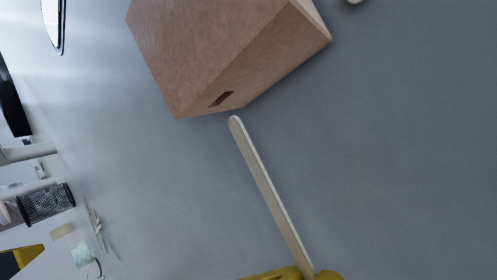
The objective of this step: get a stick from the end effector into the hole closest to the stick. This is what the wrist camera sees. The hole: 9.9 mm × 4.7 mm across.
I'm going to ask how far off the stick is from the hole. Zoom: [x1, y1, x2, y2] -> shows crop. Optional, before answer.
[140, 50, 290, 200]
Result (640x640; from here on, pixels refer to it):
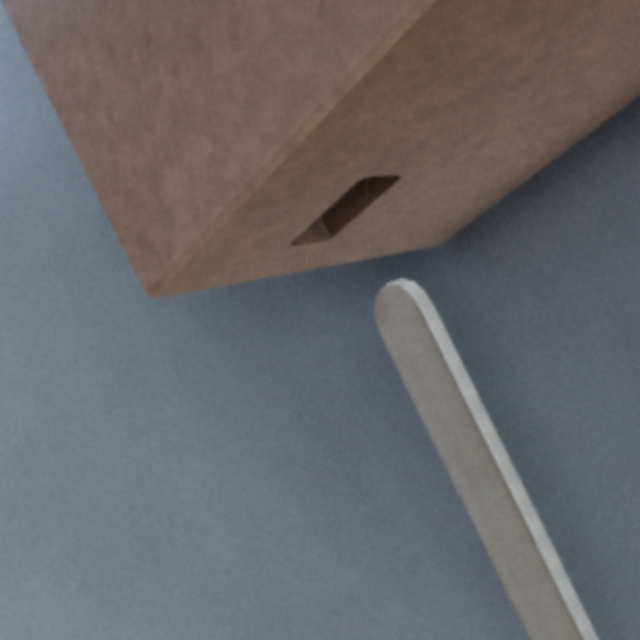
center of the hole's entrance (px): (344, 211)
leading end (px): (387, 284)
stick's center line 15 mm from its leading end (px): (481, 473)
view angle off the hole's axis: 72.2°
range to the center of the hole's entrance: 6.0 cm
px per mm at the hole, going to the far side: 4.2
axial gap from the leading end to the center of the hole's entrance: 7.3 mm
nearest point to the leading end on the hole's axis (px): (386, 295)
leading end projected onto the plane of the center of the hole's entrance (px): (342, 194)
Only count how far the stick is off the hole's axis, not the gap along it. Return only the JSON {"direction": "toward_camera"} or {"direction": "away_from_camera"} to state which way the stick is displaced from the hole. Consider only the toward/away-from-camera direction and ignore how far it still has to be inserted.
{"direction": "toward_camera"}
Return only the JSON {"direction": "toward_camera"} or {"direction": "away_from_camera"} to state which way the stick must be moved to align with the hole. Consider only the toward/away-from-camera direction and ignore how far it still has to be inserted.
{"direction": "away_from_camera"}
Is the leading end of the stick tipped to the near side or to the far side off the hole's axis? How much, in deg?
1.0° to the near side
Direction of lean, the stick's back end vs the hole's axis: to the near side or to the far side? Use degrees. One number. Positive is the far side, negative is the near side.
1.0
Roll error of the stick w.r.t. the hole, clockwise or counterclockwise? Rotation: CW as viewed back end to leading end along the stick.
counterclockwise
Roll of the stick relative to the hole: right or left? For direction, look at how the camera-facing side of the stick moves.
left
